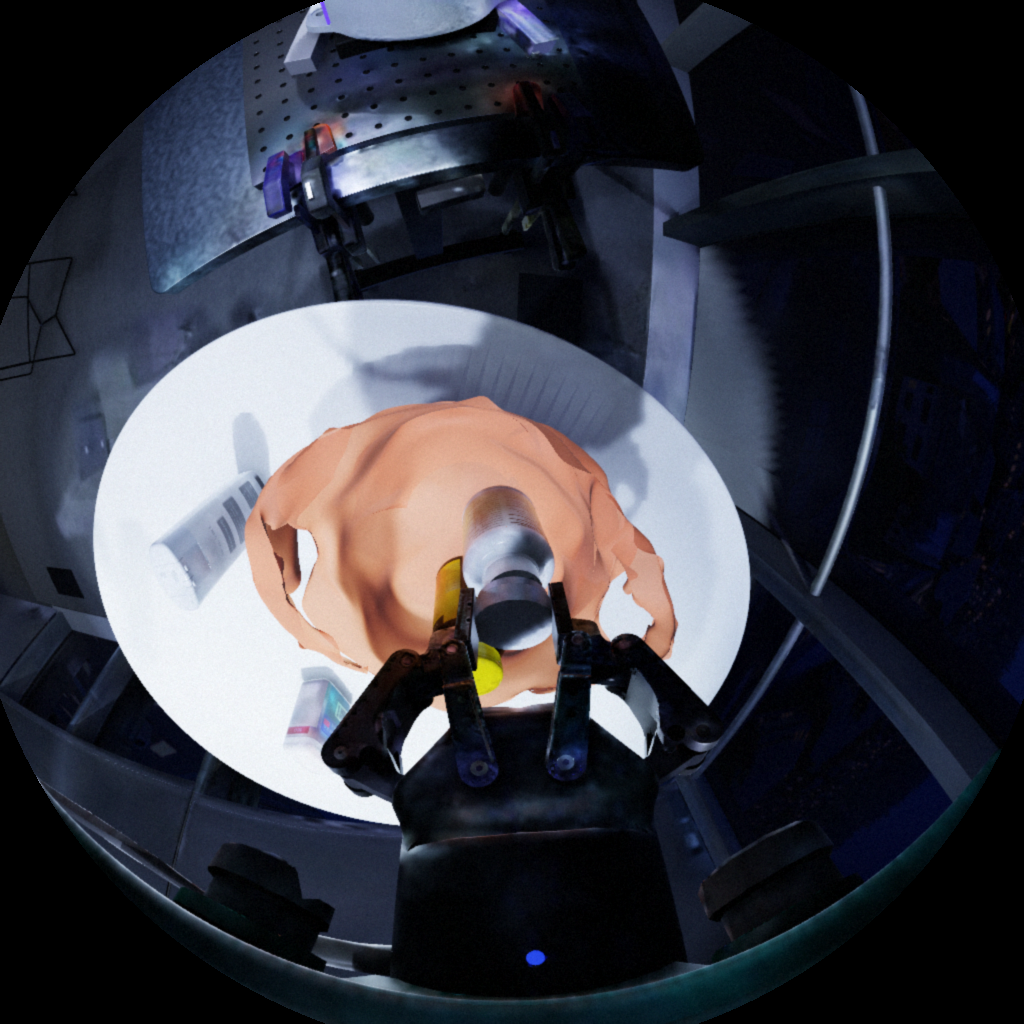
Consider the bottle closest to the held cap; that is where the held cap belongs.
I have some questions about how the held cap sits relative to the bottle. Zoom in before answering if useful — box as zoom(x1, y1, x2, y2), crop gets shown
zoom(430, 540, 550, 660)
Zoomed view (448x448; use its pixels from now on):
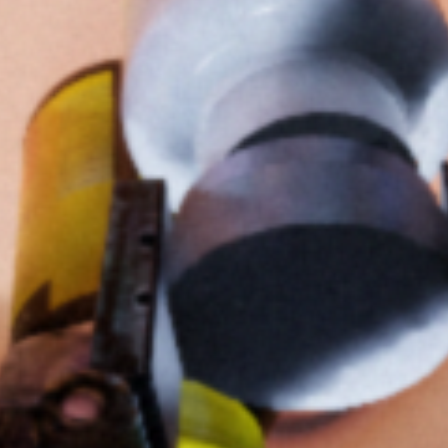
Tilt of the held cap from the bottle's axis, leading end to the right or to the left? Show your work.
Leading end at (308, 232)
10 mm back along its center line: (311, 287)
If it were straight, that would be at (317, 279)
The difference has a component of 7.4 px to the left
At about 7.63 px/mm, that's 7.4 / 7.63 = 1.0 mm
Its back end leans asin(1.0 / 10) = 6° that way, so its leading end points to the right
Answer: Right
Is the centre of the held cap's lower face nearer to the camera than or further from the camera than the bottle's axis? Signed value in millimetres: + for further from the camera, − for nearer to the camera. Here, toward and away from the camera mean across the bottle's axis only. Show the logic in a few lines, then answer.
Leading end at (308, 232), bottle at (315, 200)
Gap along the axis ≈ 14.0 mm
Pushed straight on, it lands at (296, 171)
Its miss has a component of 32.7 px nearer to the camera
Scale that way ≈ 5.34 px/mm
Offset = 32.7 / 5.34 = 6.1 mm
Answer: -6.1
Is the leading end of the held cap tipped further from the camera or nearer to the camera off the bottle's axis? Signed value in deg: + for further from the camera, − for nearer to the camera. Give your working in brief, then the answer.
Leading end at (308, 232)
10 mm back along its center line: (311, 287)
If it were straight, that would be at (317, 279)
The difference has a component of 7.0 px further from the camera
At about 5.58 px/mm, that's 7.0 / 5.58 = 1.3 mm
Its back end leans asin(1.3 / 10) = 7° that way, so its leading end points nearer to the camera
Answer: -7
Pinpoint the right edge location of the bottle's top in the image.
(422, 178)
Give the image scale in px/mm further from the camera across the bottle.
5.2
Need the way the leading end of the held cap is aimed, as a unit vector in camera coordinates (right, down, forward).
[-0.04, -0.56, 0.83]
